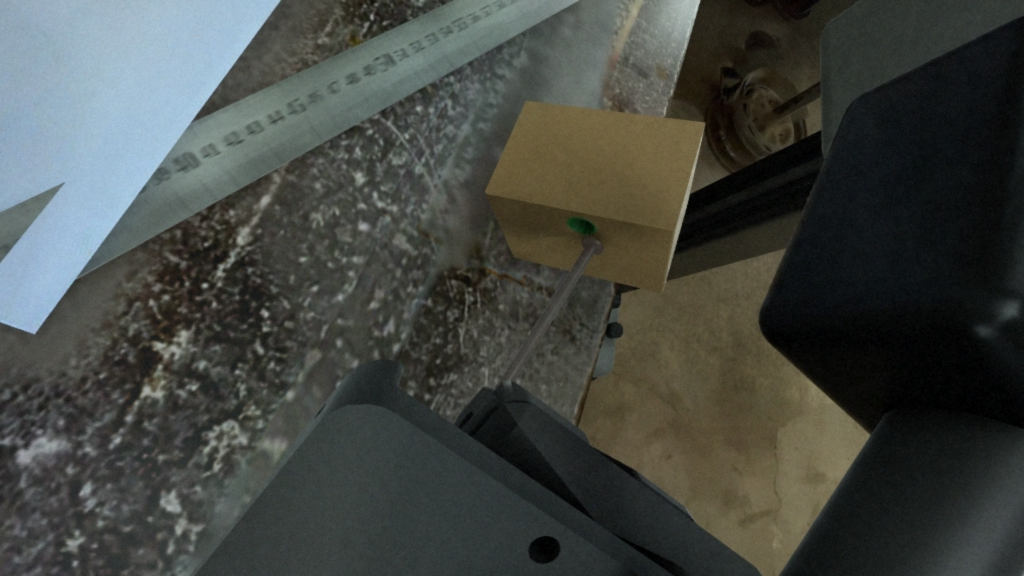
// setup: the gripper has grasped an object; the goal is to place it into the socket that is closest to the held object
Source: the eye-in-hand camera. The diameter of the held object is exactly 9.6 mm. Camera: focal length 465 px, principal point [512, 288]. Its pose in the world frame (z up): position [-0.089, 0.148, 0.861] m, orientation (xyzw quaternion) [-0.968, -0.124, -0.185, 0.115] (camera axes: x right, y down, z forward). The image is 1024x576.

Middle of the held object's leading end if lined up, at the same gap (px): [579, 231]

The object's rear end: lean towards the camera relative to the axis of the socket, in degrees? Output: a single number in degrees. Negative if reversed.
+1
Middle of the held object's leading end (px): [594, 242]

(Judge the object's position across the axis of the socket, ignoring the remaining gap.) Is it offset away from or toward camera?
Away

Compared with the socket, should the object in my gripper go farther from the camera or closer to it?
It should go closer to the camera.

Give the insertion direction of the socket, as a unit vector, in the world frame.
[0.17, 0.98, 0.00]

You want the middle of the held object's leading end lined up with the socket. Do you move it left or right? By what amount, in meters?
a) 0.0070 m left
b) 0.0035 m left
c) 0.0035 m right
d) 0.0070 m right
a

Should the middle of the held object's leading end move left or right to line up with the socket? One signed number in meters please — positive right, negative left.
-0.0070
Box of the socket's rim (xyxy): [568, 218, 594, 233]
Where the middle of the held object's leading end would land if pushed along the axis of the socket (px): [596, 236]

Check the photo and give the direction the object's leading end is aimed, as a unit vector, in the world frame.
[0.36, 0.93, 0.06]
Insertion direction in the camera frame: [0.35, -0.88, 0.32]

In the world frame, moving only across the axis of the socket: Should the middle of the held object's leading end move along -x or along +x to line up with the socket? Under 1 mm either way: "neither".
-x
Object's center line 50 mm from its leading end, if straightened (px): [554, 359]
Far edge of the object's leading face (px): [592, 247]
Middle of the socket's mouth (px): [581, 226]
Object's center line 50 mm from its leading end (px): [528, 346]
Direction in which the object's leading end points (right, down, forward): [0.53, -0.79, 0.31]
